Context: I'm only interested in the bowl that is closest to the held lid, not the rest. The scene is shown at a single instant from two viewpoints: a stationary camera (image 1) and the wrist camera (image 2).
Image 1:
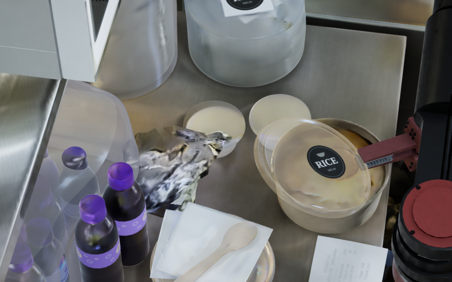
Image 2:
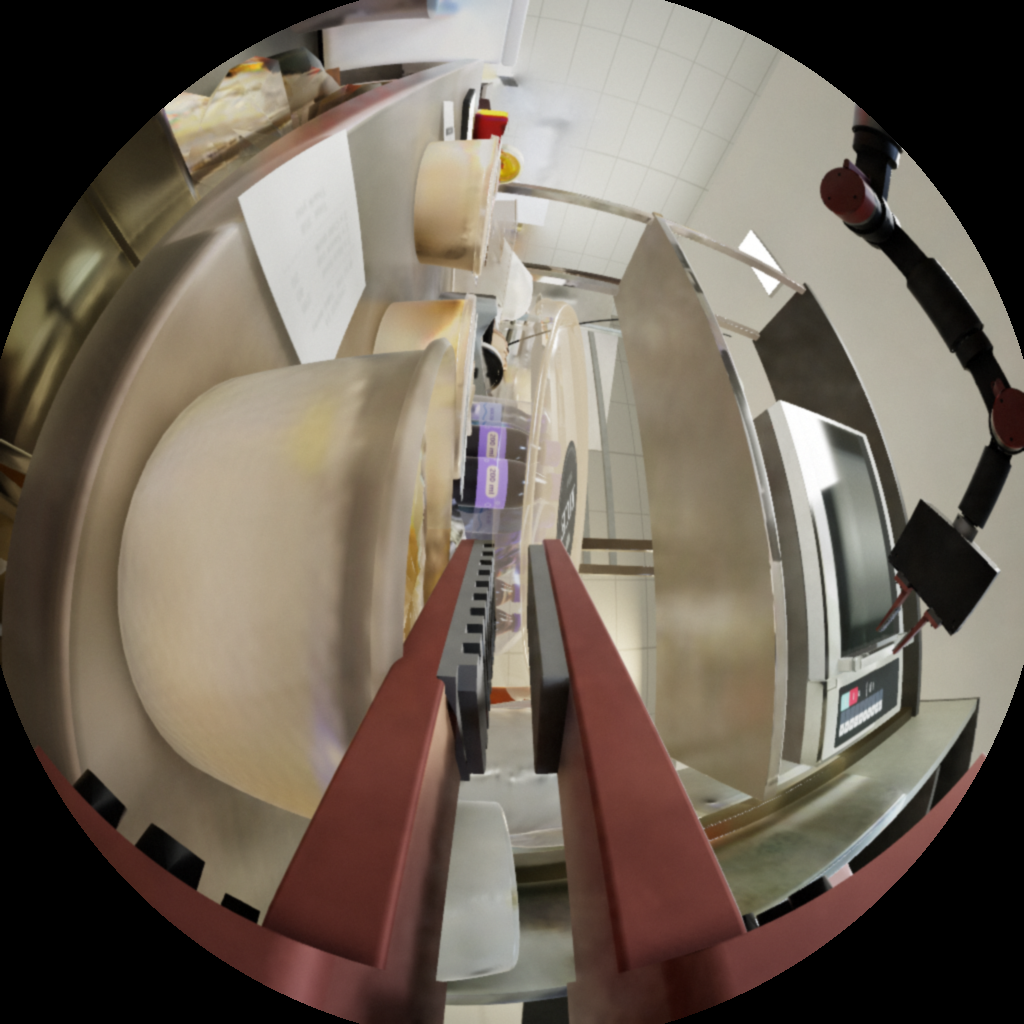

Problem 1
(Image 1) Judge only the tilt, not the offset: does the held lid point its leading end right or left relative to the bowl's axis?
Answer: left

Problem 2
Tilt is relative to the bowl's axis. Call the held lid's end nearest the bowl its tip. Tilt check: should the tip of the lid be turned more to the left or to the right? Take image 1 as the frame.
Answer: right

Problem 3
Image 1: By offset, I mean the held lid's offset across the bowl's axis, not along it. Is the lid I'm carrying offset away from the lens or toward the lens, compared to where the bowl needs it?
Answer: It's offset toward the lens.

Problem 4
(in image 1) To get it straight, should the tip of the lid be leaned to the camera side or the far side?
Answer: Lean it 7.1° to the far side.
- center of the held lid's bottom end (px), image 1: [312, 167]
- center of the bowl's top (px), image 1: [330, 163]
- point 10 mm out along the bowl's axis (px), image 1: [331, 158]
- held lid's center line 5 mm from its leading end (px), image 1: [314, 164]
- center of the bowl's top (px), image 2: [439, 598]
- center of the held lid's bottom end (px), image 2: [555, 501]
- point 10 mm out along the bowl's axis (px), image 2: [472, 600]
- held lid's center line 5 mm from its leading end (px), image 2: [568, 502]
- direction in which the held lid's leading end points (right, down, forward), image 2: [-0.96, -0.08, 0.27]
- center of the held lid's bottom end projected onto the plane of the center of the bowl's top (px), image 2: [448, 494]
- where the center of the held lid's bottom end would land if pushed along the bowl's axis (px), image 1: [311, 187]
